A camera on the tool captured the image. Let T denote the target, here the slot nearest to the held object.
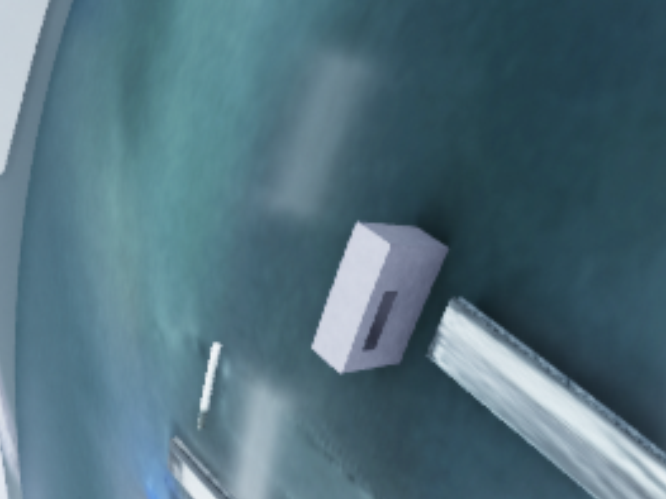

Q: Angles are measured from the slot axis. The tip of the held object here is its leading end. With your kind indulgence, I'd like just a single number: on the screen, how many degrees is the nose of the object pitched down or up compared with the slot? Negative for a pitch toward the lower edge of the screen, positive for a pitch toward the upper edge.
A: +2°
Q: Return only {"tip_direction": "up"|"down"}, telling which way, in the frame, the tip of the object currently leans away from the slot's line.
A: {"tip_direction": "up"}
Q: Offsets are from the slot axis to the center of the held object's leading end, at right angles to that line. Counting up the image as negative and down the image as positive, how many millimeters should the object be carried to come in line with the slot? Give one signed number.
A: +14 mm
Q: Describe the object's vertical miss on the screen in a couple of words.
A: Too far up
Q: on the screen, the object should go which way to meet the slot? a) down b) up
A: a
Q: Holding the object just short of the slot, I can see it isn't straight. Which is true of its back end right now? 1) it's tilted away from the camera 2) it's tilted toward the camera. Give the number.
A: 2
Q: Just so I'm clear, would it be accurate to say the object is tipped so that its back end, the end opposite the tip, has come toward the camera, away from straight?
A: Yes
